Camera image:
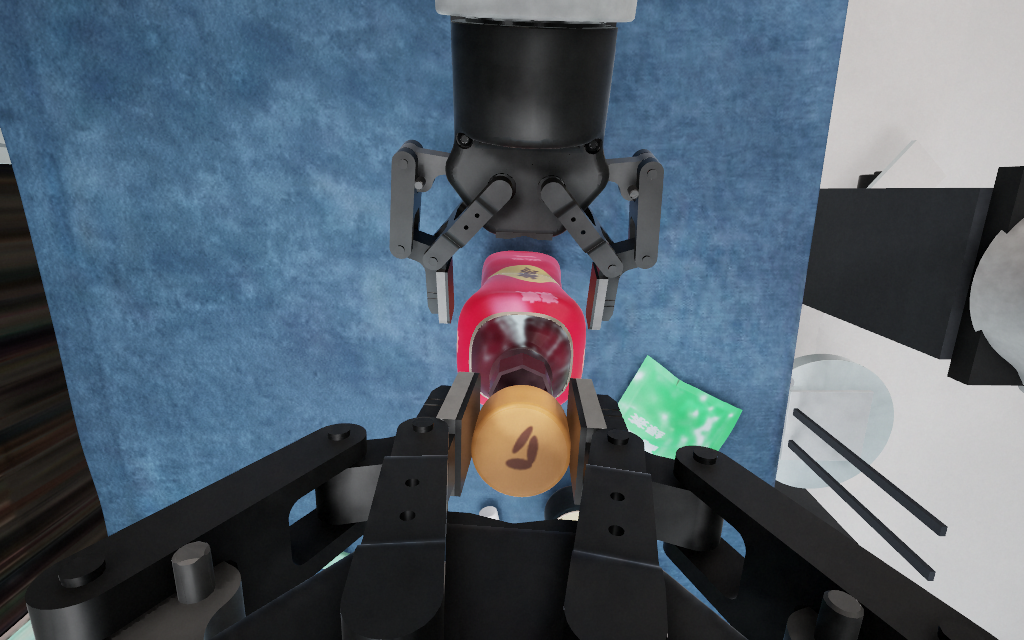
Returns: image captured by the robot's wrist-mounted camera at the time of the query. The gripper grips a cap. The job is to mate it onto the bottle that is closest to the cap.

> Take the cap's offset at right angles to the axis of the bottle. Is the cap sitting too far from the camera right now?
No
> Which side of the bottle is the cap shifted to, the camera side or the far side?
The camera side, 0.6 mm.
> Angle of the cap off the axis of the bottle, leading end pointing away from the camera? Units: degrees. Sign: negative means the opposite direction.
6
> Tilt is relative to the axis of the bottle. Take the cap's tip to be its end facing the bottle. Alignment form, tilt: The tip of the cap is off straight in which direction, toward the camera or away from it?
The tip is off straight by 6° away from the camera.
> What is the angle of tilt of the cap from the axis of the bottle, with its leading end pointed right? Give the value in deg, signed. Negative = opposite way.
1
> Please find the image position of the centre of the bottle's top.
[520, 395]
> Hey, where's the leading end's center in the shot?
[522, 428]
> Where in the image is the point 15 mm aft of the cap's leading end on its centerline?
[521, 447]
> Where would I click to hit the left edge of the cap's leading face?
[476, 428]
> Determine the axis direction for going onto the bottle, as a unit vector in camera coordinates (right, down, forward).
[0.02, -0.26, 0.97]
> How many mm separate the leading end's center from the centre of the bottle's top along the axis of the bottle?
28.8 mm
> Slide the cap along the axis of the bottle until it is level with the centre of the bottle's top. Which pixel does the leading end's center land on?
[521, 393]
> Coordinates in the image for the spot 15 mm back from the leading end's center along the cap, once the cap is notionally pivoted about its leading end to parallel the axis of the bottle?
[522, 452]
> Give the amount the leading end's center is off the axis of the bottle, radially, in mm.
0.7 mm
